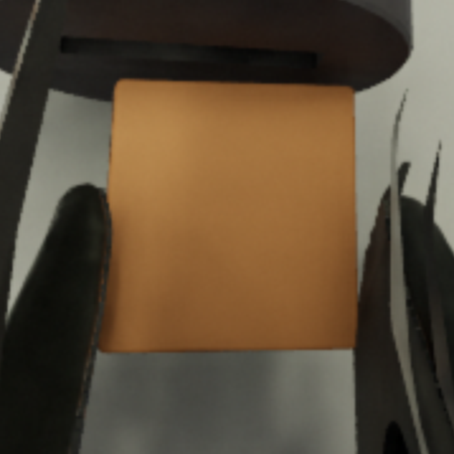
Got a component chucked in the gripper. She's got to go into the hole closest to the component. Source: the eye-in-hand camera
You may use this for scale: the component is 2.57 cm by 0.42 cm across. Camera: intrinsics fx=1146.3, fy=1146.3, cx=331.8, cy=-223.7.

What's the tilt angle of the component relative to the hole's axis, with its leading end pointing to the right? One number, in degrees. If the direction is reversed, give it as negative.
-2
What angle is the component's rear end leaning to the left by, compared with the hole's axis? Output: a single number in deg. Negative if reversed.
-2
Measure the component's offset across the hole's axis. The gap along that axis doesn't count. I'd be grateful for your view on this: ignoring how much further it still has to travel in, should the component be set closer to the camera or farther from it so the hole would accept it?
closer
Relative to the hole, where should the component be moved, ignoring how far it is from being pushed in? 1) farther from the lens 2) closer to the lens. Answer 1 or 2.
2
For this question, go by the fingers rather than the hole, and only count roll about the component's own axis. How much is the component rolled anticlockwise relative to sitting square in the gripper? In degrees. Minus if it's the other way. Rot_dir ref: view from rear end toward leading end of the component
-2
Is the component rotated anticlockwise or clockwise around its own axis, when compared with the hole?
Clockwise
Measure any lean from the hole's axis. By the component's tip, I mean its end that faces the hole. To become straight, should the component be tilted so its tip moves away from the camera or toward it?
It should be tilted so its tip moves away from the camera.
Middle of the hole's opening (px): (192, 53)
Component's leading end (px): (235, 85)
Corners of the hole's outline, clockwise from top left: (58, 36), (324, 52), (316, 68), (60, 53)
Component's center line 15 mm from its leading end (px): (231, 234)
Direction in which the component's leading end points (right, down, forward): [-0.01, -0.91, 0.42]
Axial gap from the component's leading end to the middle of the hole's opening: 1.8 mm
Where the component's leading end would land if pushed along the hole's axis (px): (235, 69)
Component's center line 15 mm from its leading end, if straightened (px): (227, 232)
